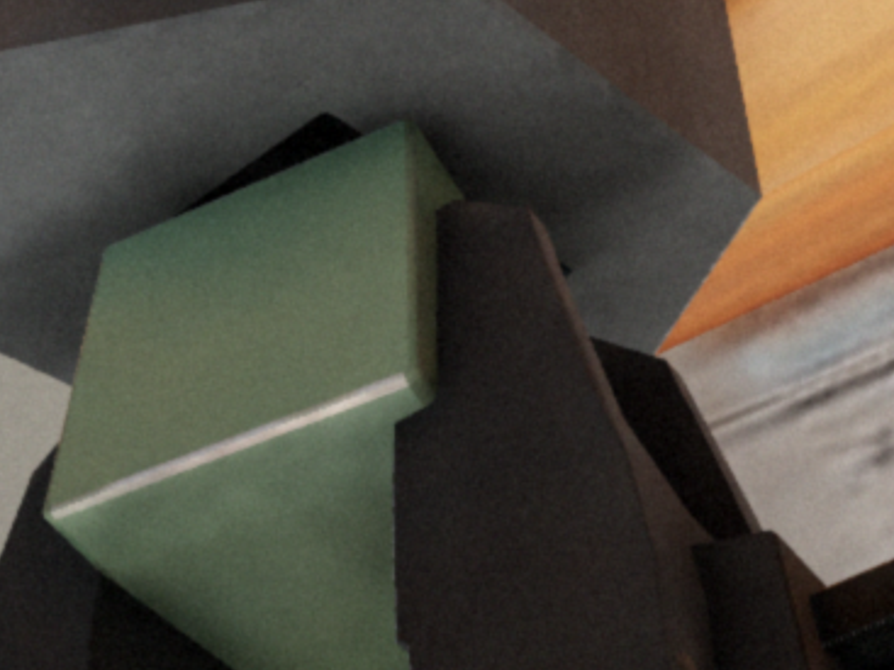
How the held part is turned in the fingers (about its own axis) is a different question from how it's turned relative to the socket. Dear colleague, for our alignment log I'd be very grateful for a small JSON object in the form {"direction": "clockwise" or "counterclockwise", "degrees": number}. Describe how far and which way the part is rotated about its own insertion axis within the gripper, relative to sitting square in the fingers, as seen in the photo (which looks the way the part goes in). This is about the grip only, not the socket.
{"direction": "clockwise", "degrees": 8}
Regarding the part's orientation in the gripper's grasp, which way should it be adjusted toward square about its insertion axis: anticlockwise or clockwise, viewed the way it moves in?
Anticlockwise
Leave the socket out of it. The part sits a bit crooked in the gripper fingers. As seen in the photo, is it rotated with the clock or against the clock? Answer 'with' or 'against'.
with
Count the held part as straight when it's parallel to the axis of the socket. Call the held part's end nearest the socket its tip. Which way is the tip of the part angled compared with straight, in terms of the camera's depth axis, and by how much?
Away from the camera, 12°
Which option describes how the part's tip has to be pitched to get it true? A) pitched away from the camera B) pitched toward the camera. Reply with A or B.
B
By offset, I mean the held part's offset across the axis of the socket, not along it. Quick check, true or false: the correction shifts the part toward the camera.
False
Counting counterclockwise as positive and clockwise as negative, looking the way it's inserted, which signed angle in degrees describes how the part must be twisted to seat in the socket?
18°
